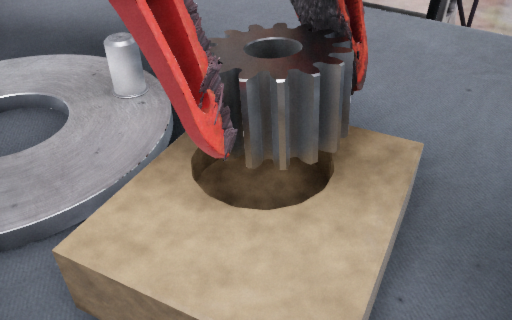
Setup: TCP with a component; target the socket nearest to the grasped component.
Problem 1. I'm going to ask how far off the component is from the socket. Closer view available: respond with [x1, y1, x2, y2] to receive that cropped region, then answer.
[200, 0, 480, 280]
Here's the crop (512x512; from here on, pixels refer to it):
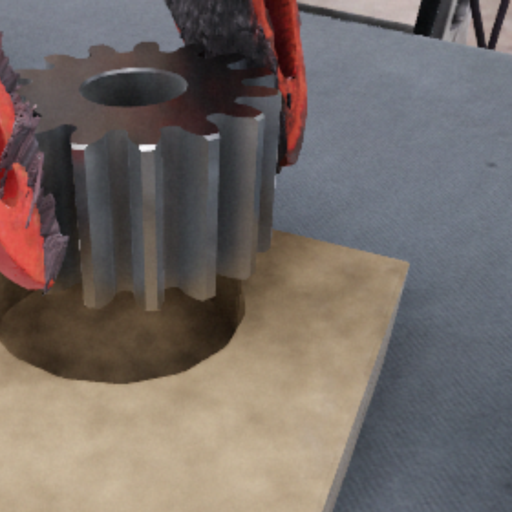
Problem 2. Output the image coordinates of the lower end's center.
(138, 236)
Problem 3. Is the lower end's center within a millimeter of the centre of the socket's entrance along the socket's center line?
No
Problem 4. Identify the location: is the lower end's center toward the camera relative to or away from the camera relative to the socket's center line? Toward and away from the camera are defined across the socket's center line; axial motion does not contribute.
Away
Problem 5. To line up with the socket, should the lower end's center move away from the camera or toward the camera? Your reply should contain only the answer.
Toward
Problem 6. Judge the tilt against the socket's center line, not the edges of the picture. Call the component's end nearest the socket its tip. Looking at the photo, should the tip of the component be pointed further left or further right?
It should be pointed further left.
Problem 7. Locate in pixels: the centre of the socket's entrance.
(113, 293)
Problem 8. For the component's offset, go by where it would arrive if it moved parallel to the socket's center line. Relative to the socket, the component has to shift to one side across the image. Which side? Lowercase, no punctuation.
left
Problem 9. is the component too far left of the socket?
no
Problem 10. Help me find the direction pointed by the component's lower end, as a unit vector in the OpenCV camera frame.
[0.06, 0.82, 0.56]
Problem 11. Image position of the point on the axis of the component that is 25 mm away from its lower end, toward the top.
(133, 88)
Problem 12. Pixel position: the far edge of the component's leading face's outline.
(137, 178)
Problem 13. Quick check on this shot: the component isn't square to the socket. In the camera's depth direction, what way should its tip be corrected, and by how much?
Away from the camera, 2.8°
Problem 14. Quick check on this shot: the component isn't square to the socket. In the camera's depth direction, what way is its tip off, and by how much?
Toward the camera, 2.8°
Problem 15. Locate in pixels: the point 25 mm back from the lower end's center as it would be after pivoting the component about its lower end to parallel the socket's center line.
(140, 91)
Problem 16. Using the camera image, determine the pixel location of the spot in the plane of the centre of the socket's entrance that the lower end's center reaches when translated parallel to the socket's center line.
(137, 284)
